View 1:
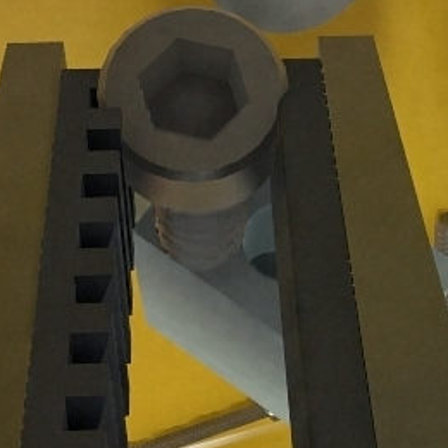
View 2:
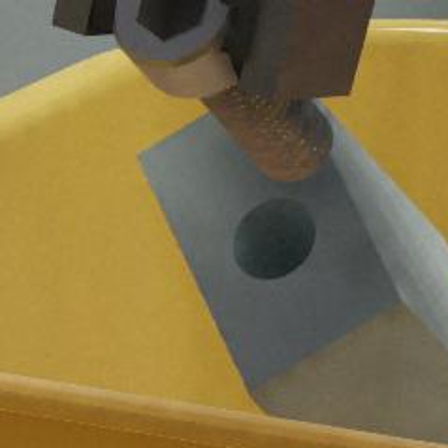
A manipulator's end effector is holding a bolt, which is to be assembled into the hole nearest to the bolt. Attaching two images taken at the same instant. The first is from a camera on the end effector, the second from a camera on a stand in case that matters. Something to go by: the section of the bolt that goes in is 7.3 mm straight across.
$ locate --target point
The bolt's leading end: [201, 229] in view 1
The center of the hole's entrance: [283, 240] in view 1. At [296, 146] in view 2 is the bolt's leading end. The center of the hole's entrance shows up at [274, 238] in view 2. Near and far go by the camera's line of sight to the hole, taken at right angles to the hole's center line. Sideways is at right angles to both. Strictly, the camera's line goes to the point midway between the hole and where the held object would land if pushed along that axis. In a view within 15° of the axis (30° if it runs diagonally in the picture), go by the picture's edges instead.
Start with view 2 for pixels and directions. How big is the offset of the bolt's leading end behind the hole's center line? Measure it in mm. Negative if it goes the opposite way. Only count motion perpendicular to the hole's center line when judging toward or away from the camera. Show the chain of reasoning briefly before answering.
View 2: leading end at [296, 146], hole at [274, 238]
View 1: leading end at [201, 229], hole at [283, 240]
Let g be the gap along the axis, d the offset away from view 2's camera, and s the offset to the right in view 2
s ≈ 7.0 mm
In view 2 it looks 4.6 mm out along the axis: 0.56 g + 0.83 d - 0.01 s = 4.6
In view 1 it looks -7.0 mm across the axis (right is positive): 0.99 d - 0.17 s = -7.0
Solving: g = 17.0 mm, d = -5.9 mm
Answer: -5.9

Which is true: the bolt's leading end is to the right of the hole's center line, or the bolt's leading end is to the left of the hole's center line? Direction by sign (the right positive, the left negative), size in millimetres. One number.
7.0

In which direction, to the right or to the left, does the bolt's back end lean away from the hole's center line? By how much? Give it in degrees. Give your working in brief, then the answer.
Leading end at [296, 146]
20 mm back along its center line: [211, 48]
If it were straight, that would be at [208, 49]
The difference has a component of 3.3 px to the right
At about 11.64 px/mm, that's 3.3 / 11.64 = 0.3 mm
Its back end leans asin(0.3 / 20) = 1° that way, so its leading end points to the left
Answer: Right, 1 deg
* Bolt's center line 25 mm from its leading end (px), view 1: [194, 112]
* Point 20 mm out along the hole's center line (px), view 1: [299, 168]
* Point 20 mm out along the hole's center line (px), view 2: [187, 146]
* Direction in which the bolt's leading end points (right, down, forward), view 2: [0.44, 0.38, 0.81]
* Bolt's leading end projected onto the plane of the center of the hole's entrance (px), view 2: [368, 225]
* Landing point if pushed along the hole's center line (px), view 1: [201, 282]

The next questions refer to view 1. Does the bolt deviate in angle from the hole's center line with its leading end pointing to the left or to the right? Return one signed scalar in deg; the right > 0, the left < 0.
1
